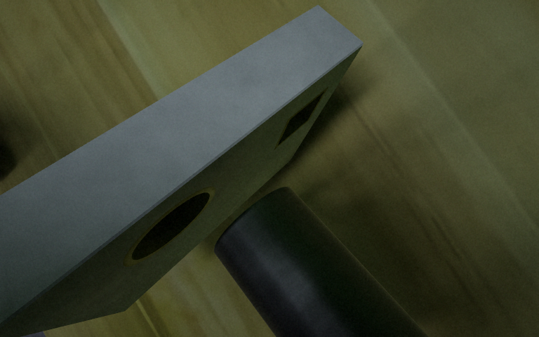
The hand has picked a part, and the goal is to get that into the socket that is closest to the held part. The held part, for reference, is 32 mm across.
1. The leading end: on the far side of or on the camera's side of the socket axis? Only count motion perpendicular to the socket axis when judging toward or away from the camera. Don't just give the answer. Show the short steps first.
Leading end at (253, 219), socket at (174, 225)
Gap along the axis ≈ 18.9 mm
Pushed straight in, it lands at (214, 179)
Its miss has a component of 7.5 px towards the camera
Scale that way ≈ 0.7 px/mm
Offset = 7.5 / 0.7 = 10.7 mm
=> Camera's side

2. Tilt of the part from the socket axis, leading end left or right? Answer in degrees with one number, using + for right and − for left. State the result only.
+5

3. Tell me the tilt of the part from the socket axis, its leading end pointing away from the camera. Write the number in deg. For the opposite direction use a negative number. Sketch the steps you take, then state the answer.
If it were straight, the part would be seen about 87° from end-on
It's seen about 77° from end-on
Its rear end leans 87 - 77 = 10° towards the camera, so its leading end points away from the camera
=> +10

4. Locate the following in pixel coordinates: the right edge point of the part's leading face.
(290, 189)

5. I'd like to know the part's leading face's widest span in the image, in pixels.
100

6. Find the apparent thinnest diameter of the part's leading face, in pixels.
22

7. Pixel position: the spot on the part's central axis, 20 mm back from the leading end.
(294, 269)

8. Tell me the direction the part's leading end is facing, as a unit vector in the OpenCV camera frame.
[-0.64, -0.70, 0.32]
